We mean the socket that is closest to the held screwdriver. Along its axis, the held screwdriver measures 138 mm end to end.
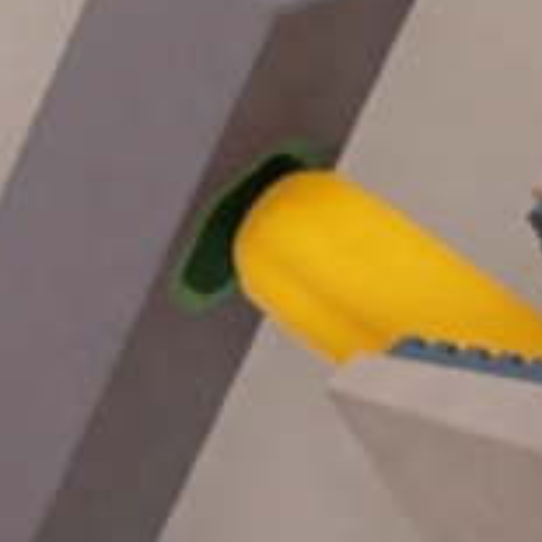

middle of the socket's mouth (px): (244, 224)
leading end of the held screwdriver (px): (268, 217)
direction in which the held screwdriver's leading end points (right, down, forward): [-0.69, -0.53, 0.49]
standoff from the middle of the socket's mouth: 2.5 mm
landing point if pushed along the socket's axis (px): (245, 198)
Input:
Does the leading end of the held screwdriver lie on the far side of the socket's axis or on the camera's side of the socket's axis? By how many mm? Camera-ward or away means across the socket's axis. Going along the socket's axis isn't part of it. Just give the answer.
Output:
camera's side, 3.4 mm
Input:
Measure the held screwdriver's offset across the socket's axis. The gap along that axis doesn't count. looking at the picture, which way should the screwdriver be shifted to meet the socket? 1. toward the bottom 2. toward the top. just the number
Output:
1
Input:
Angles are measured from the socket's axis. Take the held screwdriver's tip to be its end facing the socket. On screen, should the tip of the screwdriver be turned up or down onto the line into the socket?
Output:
up
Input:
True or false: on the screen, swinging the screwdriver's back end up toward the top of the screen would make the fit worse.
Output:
True
